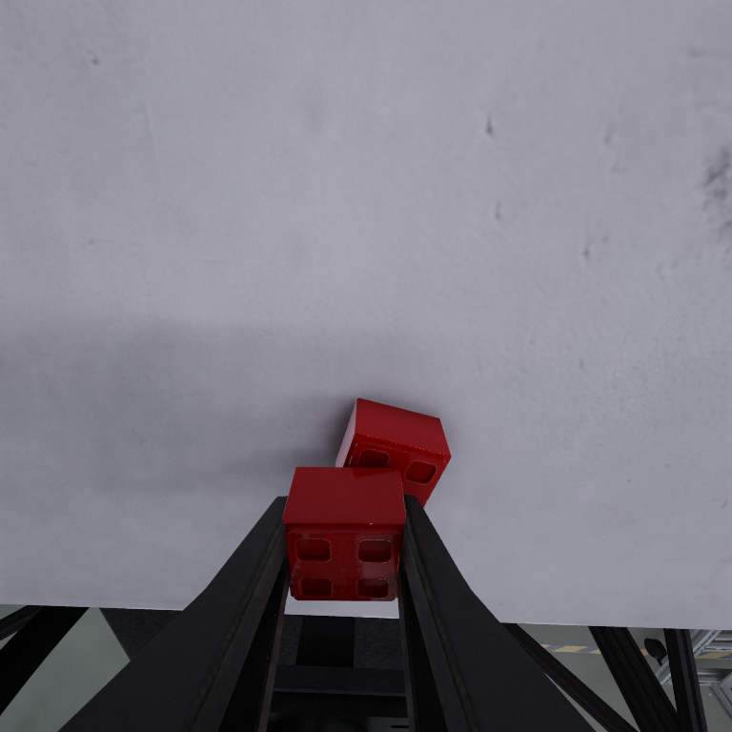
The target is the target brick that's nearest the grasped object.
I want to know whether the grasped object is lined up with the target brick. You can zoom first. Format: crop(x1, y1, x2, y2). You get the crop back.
crop(220, 340, 500, 620)
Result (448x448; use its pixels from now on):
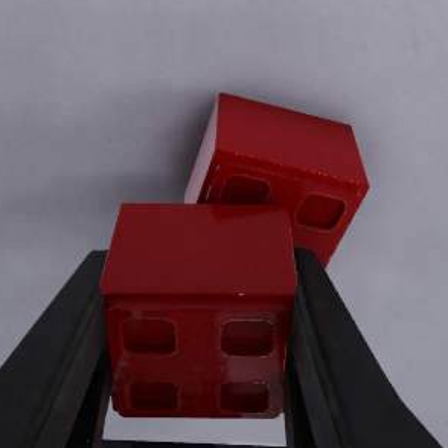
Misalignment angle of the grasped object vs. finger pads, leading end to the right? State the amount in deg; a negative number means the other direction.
0.7
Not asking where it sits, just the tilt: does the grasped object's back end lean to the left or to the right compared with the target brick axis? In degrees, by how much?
0.9 degrees right
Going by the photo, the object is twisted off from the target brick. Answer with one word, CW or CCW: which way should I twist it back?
CW
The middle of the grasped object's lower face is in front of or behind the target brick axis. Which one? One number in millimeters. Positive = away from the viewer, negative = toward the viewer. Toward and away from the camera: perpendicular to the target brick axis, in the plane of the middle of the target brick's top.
5
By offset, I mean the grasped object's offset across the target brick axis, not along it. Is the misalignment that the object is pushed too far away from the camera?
Yes
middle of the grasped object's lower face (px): (204, 262)
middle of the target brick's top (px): (269, 231)
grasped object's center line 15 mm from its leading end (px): (200, 334)
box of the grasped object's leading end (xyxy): [119, 201, 287, 316]
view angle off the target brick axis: 47.4 degrees
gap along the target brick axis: 3 mm
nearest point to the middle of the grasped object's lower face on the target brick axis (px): (270, 244)
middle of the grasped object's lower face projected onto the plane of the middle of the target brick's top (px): (205, 250)
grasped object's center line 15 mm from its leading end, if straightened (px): (199, 335)
